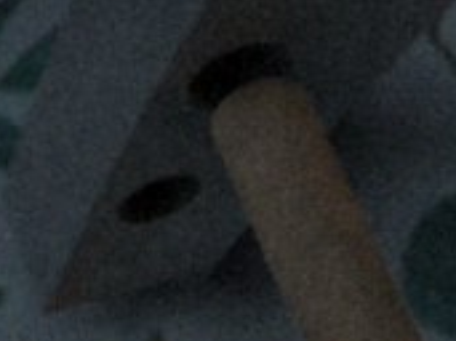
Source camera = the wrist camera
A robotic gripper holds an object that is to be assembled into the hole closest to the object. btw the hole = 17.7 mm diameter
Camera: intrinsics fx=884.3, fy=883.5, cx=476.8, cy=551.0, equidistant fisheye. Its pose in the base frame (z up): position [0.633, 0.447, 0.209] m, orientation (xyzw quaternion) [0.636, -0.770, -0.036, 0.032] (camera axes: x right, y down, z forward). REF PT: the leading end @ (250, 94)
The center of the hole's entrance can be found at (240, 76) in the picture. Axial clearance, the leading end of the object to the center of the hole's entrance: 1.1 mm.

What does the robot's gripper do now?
Move the object 4.9 mm closer to the camera. Then slide it straight in.
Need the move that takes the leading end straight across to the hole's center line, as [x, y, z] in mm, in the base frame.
[0.0, 0.0, 4.9]
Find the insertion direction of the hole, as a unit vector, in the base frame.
[0.97, 0.23, 0.00]
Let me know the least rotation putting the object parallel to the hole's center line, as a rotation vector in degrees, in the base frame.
[0, -1, -1]
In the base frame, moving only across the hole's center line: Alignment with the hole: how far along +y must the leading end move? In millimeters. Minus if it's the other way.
0.0
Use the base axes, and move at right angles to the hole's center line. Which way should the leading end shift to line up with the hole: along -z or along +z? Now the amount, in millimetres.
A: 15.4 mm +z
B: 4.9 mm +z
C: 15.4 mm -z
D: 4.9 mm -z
B
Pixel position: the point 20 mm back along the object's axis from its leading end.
(295, 194)
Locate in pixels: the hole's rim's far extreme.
(250, 99)
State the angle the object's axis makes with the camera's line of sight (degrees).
61
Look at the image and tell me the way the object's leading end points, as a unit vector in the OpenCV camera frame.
[-0.42, -0.91, -0.07]
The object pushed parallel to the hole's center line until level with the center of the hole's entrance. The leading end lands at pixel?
(247, 89)
